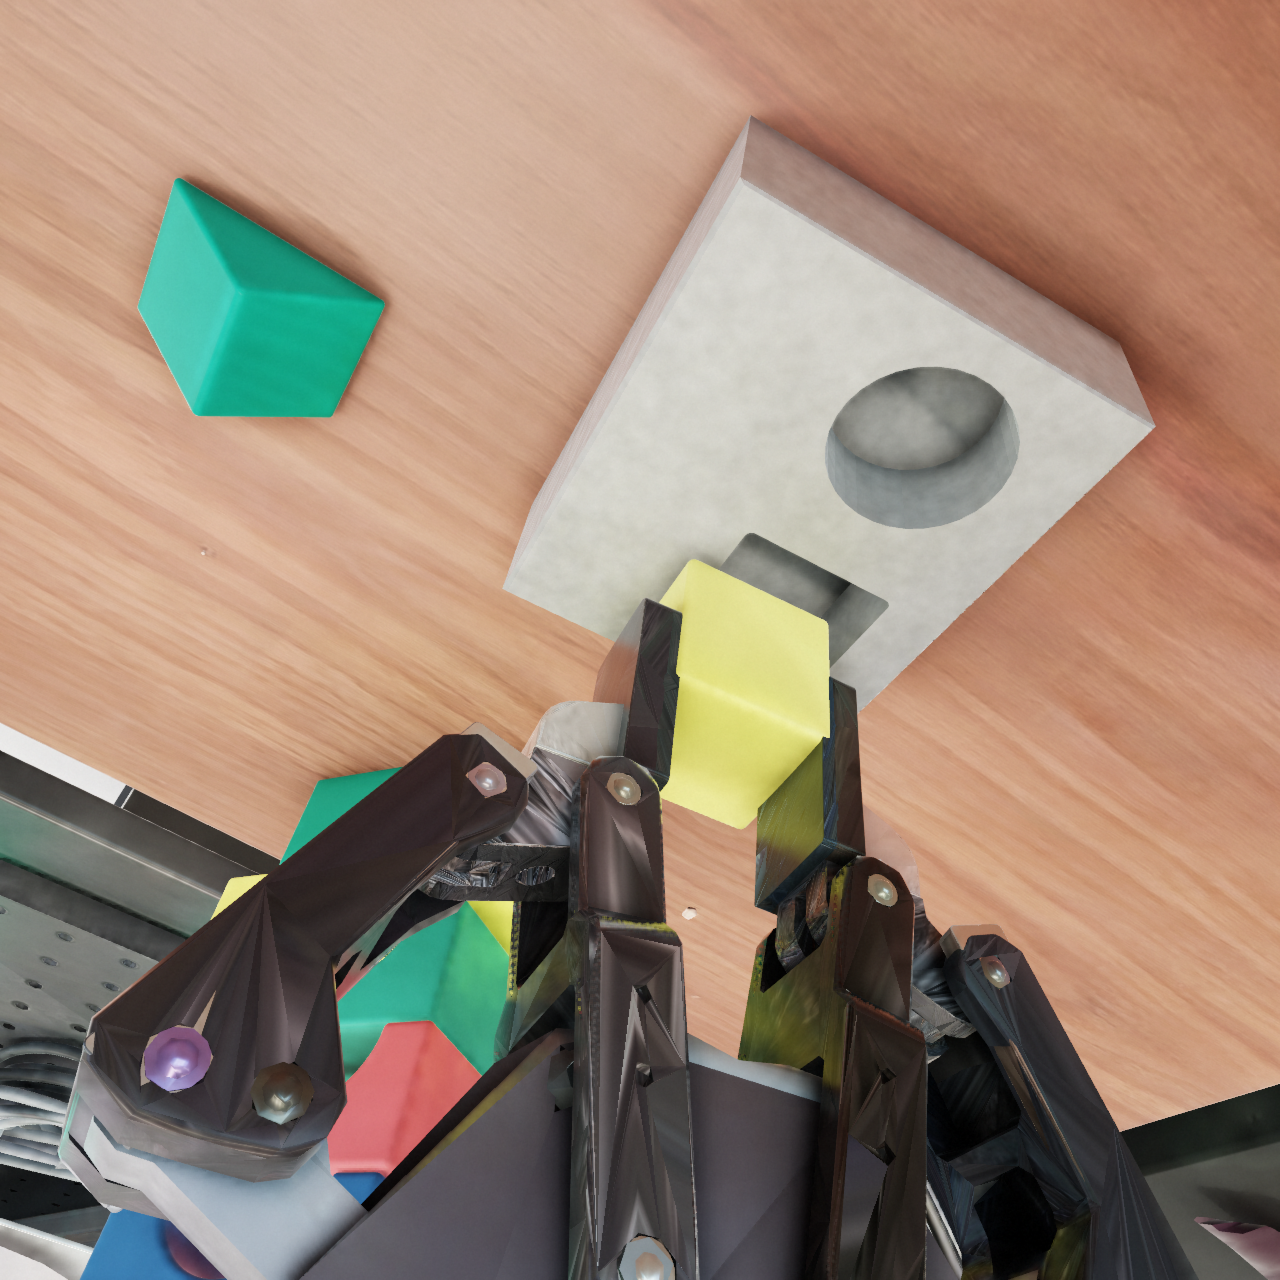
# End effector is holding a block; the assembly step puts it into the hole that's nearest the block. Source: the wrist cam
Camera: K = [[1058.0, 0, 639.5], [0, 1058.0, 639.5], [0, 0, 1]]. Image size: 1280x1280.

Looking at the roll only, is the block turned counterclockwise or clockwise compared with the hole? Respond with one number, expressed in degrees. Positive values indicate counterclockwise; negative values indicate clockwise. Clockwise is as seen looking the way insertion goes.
+1

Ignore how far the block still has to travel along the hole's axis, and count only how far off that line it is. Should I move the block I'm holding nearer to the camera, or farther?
I should move it nearer.

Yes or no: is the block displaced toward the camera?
No

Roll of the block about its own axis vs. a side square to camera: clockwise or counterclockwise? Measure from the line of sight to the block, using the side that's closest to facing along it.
clockwise

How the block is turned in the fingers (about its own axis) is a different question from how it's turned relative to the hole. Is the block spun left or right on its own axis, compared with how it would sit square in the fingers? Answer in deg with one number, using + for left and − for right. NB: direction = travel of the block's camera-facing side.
-1
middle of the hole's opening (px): (774, 621)
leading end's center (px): (721, 638)
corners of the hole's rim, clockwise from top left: (748, 530), (891, 603), (798, 701), (665, 638)
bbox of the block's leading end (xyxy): [619, 553, 830, 713]
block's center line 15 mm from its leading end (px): (716, 696)
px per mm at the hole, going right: 5.5
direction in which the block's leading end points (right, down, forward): [0.12, -0.68, 0.73]
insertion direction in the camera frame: [0.13, -0.67, 0.73]
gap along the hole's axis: 2 mm
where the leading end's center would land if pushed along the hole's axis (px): (722, 631)
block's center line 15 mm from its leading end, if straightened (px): (715, 695)
